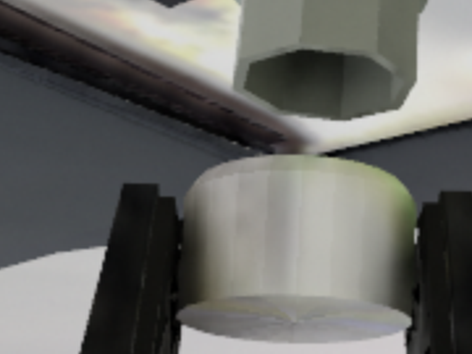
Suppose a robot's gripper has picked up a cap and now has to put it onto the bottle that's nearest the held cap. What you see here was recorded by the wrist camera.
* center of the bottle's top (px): (324, 84)
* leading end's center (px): (302, 189)
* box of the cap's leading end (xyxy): [189, 152, 412, 221]
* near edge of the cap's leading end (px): (304, 152)
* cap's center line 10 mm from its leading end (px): (297, 268)
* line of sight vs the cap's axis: 72 deg
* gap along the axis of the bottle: 0.0111 m
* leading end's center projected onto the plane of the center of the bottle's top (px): (308, 108)
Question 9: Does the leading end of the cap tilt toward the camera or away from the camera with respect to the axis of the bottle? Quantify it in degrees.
1 deg toward
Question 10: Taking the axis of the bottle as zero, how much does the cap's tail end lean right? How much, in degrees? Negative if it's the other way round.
1
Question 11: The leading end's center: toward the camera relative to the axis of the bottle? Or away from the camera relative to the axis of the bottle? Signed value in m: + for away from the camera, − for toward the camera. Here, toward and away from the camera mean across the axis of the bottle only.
0.0078
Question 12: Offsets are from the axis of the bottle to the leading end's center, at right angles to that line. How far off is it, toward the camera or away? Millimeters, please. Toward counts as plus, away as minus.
-7.8 mm
